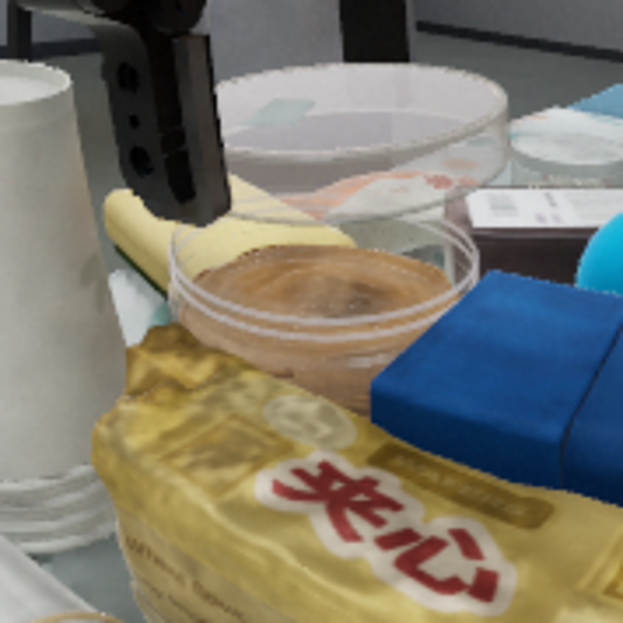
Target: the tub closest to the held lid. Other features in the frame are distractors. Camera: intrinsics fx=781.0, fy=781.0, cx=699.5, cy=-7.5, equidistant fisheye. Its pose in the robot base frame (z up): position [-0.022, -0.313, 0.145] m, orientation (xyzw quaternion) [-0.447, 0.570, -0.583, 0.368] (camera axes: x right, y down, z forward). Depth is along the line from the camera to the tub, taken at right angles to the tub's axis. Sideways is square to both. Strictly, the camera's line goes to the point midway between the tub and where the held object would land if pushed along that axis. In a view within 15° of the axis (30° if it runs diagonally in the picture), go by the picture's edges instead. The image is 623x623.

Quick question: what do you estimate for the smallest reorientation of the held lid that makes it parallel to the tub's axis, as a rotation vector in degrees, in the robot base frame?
[6, 2, 0]
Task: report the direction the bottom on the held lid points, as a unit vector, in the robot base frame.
[0.04, -0.11, -0.99]
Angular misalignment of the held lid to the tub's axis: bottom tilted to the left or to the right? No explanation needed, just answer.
Right
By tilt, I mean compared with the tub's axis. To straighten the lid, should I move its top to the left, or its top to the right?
Top to the right
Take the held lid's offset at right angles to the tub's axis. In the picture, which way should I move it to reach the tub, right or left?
left
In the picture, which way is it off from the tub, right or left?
right
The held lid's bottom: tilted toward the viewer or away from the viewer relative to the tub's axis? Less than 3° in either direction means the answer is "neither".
neither
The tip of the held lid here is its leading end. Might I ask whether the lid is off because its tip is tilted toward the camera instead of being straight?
No
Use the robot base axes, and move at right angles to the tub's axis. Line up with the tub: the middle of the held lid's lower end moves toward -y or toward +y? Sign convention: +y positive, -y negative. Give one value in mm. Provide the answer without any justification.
5
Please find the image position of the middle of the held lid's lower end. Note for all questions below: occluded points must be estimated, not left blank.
(342, 157)
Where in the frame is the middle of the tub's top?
(323, 245)
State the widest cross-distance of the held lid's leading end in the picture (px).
336 px
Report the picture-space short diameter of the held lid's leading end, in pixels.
113 px
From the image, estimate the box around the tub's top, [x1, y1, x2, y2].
[166, 192, 479, 320]
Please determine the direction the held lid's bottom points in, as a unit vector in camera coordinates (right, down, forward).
[-0.01, 0.99, 0.12]
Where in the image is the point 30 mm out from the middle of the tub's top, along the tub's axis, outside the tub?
(321, 131)
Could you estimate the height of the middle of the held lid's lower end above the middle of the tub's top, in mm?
24 mm
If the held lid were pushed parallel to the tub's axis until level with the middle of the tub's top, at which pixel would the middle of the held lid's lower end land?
(343, 249)
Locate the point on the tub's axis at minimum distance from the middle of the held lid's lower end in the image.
(321, 153)
